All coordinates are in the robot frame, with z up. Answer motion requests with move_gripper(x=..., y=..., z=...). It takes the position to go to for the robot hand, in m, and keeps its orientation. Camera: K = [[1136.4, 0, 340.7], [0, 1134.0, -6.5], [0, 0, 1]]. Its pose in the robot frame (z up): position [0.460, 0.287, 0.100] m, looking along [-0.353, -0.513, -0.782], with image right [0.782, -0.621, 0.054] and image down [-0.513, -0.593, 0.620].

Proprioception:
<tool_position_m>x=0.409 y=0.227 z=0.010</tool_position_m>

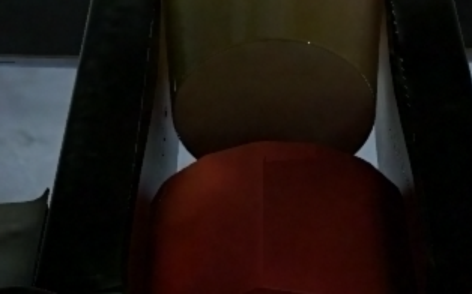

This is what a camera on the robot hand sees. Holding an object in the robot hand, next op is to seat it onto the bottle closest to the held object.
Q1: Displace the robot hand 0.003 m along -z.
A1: move_gripper(x=0.409, y=0.227, z=0.007)
